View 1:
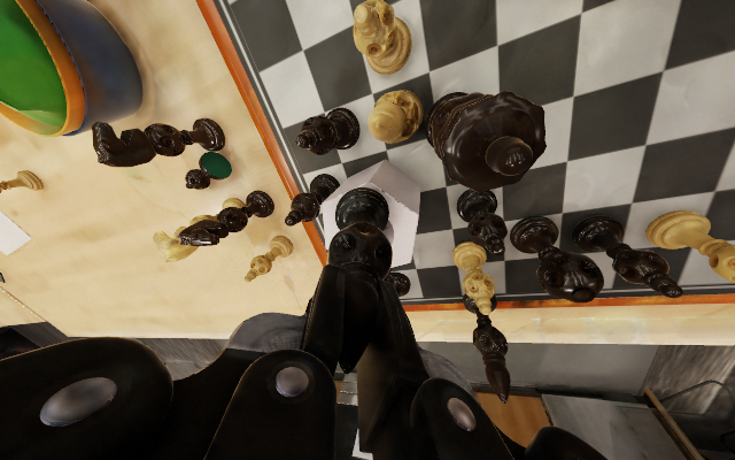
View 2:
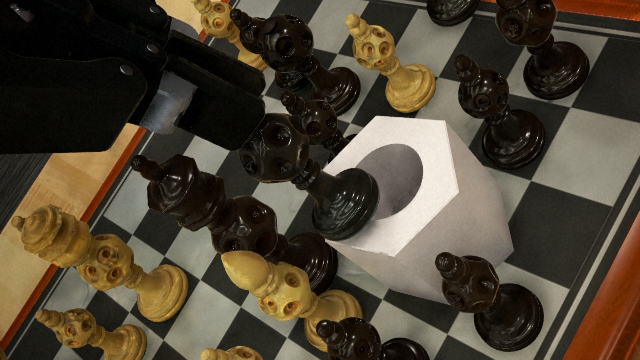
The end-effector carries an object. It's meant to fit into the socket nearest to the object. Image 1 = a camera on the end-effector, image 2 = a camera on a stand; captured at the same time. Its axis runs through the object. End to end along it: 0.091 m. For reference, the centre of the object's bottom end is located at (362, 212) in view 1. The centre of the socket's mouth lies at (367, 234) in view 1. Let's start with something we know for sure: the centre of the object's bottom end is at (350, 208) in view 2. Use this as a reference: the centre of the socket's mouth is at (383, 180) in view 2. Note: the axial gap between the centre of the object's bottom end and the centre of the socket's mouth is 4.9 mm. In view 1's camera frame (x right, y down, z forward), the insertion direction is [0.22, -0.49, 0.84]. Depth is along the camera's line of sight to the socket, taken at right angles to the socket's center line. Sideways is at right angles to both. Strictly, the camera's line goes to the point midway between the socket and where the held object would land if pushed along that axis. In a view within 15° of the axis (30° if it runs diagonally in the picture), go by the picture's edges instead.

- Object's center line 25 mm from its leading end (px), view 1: (361, 232)
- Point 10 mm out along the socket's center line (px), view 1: (363, 242)
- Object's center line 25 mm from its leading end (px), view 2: (309, 177)
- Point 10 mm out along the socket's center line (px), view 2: (371, 169)
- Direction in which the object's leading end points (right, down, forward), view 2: [0.66, 0.52, 0.54]
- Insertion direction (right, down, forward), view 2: [0.54, 0.45, 0.71]
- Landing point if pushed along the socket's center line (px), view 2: (356, 213)
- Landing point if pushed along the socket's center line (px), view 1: (364, 209)

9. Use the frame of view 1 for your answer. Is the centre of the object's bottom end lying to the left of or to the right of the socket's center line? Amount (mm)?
9 mm left

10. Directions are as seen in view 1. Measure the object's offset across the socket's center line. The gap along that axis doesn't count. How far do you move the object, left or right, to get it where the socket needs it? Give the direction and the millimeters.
9 mm right

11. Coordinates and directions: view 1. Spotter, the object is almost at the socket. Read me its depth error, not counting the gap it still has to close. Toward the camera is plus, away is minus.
+16 mm

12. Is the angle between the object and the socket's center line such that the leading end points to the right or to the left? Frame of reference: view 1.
Left

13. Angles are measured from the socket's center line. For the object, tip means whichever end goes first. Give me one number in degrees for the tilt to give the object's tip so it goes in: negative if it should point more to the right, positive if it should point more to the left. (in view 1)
-10°

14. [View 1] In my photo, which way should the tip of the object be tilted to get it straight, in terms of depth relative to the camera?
Toward the camera

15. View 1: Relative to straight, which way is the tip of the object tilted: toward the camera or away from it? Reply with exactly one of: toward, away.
away
